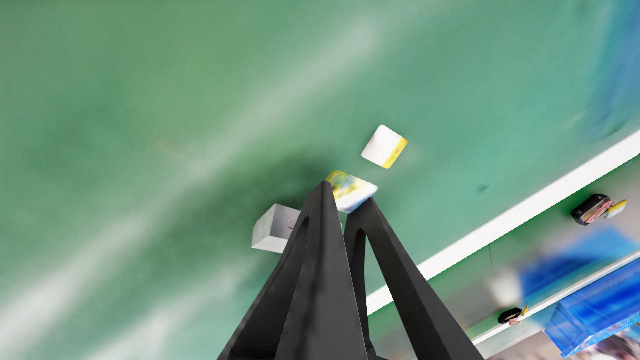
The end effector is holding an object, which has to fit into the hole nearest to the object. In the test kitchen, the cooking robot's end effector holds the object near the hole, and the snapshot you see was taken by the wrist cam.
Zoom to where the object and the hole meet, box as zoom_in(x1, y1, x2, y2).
zoom_in(270, 150, 390, 270)
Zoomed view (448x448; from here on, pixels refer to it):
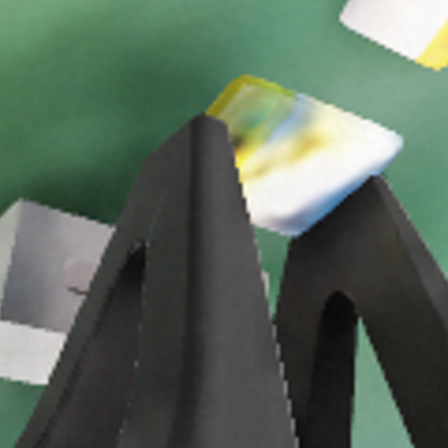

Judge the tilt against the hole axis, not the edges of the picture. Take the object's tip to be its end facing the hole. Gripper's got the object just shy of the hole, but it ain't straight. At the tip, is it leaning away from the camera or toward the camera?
Toward

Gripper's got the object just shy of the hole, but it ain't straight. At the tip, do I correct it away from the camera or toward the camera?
Away

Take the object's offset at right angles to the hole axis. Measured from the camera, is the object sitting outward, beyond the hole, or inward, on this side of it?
Outward

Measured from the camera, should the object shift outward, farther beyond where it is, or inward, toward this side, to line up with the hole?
Inward
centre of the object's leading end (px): (226, 212)
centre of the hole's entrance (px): (142, 292)
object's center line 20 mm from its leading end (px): (318, 119)
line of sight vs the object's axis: 49 degrees
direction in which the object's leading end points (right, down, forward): [-0.50, 0.62, 0.61]
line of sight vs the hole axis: 32 degrees
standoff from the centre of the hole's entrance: 20.5 mm
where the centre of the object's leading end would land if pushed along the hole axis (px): (151, 256)
